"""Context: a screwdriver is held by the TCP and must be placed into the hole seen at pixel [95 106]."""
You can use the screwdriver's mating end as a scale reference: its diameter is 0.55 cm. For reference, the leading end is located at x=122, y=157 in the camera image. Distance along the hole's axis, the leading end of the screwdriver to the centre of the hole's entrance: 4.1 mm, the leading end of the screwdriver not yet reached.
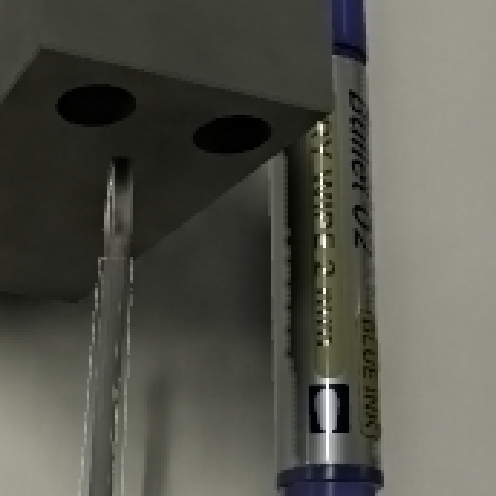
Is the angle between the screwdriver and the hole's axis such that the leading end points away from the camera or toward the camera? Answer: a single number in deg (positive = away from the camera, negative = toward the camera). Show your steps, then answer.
If it were straight, the screwdriver would be seen about 63° from end-on
It's seen about 83° from end-on
Its tail end leans 83 - 63 = 20° away from the camera, so its leading end points toward the camera
=> -20
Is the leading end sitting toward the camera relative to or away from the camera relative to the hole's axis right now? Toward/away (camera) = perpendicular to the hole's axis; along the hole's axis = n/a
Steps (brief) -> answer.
Leading end at x=122, y=157, hole at x=95, y=106
Gap along the axis ≈ 4.1 mm
Pushed straight in, it lands at x=122, y=130
Its miss has a component of 25.3 px away from the camera
Scale that way ≈ 3.76 px/mm
Offset = 25.3 / 3.76 = 6.7 mm
=> Away
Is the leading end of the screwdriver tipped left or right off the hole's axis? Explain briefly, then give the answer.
Leading end at x=122, y=157
30 mm back along its center line: x=108, y=373
If it were straight, that would be at x=119, y=364
The difference has a component of 9.8 px left
At about 7.29 px/mm, that's 9.8 / 7.29 = 1.3 mm
Its tail end leans asin(1.3 / 30) = 2° that way, so its leading end points right
=> Right
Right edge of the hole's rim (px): x=136, y=104
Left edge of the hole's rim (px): x=55, y=107
